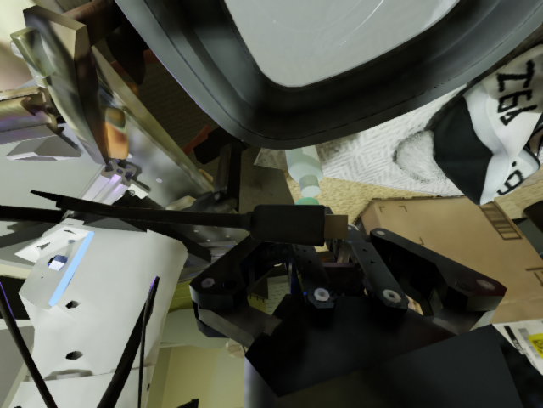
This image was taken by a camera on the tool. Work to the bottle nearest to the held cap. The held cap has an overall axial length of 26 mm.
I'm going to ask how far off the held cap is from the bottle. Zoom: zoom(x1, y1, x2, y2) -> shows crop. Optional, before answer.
zoom(260, 160, 360, 260)
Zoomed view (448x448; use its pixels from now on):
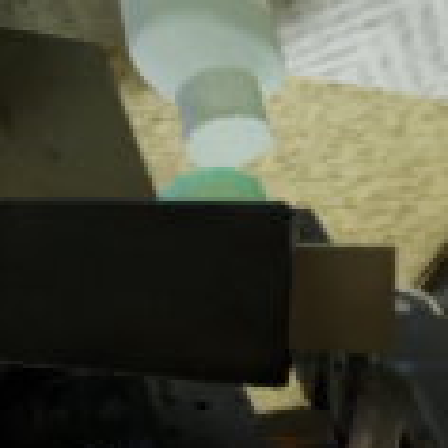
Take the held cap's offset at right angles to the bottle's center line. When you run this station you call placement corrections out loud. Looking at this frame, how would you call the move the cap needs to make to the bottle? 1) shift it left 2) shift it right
2
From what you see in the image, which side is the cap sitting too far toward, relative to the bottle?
The left
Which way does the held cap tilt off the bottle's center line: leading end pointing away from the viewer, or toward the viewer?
Away
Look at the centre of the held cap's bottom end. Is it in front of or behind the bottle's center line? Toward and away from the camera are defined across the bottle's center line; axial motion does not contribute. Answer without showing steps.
Behind
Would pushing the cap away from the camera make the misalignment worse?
Yes
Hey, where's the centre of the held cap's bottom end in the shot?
x=209, y=207
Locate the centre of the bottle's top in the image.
x=227, y=143
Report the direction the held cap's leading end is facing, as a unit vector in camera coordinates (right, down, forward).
[0.00, -0.67, 0.74]
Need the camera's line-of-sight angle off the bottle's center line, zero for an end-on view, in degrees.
54
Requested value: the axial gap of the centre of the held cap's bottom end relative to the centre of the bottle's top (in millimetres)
10.6
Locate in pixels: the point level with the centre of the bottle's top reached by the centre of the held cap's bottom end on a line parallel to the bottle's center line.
x=201, y=165
